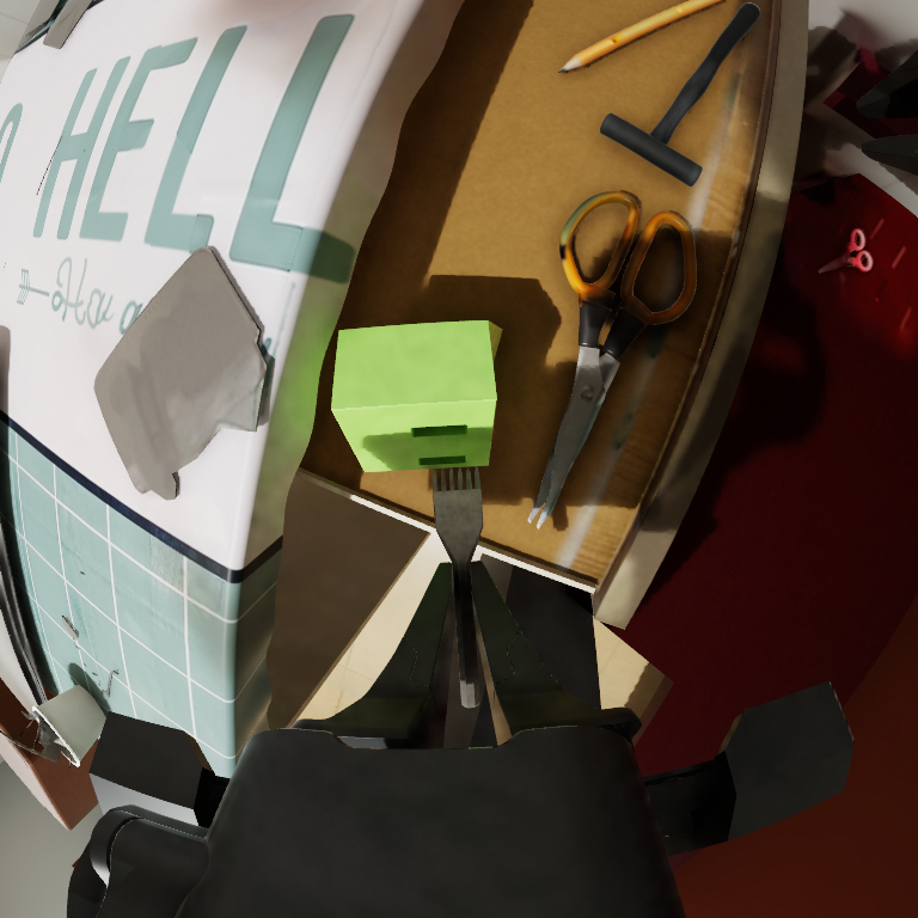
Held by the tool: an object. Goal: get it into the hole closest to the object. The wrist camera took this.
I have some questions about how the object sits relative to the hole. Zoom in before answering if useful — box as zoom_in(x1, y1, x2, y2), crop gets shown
zoom_in(310, 400, 570, 660)
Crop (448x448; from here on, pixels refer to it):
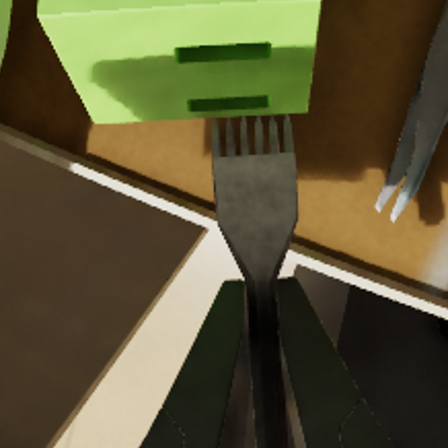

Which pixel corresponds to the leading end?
[250, 115]

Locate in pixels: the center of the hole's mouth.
[223, 52]

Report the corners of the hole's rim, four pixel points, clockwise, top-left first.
[172, 47], [272, 41], [271, 58], [176, 63]

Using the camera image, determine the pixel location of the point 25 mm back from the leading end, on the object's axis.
[258, 239]

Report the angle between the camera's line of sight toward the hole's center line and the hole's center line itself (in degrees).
63

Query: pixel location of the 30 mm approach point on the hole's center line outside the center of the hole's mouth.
[229, 191]

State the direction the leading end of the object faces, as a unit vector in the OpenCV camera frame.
[-0.06, -0.99, 0.08]

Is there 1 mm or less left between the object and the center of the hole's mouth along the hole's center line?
No

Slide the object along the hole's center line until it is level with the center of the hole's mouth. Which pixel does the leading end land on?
[247, 50]

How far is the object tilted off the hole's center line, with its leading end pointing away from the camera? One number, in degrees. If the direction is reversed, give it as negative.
-18

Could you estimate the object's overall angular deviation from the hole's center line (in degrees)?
18
